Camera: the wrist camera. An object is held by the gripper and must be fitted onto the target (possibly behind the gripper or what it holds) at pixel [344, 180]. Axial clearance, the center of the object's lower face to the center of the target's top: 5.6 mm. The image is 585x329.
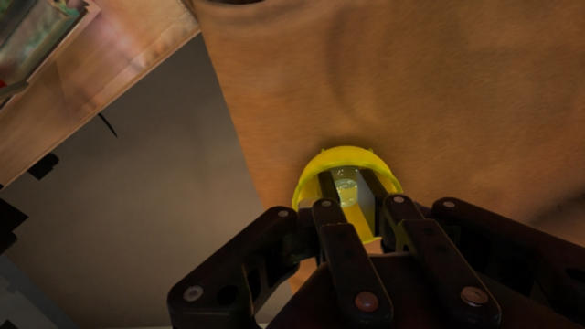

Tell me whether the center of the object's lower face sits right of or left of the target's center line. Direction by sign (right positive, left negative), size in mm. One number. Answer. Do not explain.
-1.5

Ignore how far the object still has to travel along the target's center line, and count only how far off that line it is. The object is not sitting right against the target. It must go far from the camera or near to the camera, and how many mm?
Near to the camera, by 2.7 mm.

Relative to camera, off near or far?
Far

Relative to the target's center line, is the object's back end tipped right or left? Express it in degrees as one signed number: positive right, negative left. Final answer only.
7

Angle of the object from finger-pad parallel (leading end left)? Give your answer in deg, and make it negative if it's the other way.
1
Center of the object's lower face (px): (342, 190)
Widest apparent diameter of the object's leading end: 34 px
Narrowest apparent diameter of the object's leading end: 25 px
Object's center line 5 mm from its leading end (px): (344, 196)
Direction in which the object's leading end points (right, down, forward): [-0.05, -0.59, 0.80]
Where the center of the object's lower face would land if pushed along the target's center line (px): (342, 184)
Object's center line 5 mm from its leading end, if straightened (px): (343, 195)
